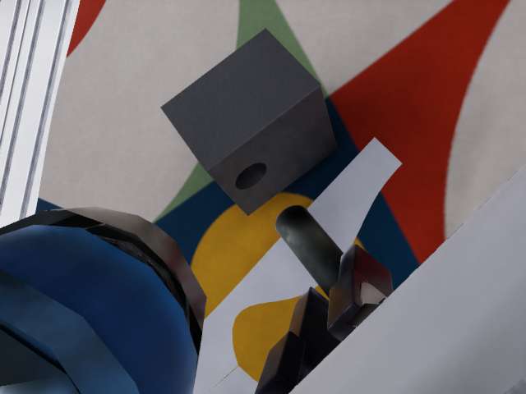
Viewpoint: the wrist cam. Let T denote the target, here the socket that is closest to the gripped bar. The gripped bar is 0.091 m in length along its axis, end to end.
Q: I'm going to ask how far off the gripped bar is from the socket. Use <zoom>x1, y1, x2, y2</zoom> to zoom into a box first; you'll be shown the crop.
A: <zoom>210, 110, 430, 330</zoom>
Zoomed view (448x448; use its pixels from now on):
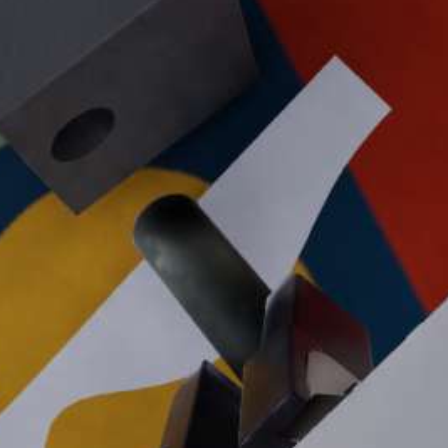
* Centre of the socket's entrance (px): (83, 135)
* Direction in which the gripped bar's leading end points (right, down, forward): [-0.53, -0.67, 0.52]
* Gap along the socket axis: 24.9 mm
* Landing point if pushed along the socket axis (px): (88, 126)

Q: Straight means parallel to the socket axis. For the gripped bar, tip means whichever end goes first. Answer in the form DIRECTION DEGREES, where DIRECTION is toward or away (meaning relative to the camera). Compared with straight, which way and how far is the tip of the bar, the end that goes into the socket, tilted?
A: away 5
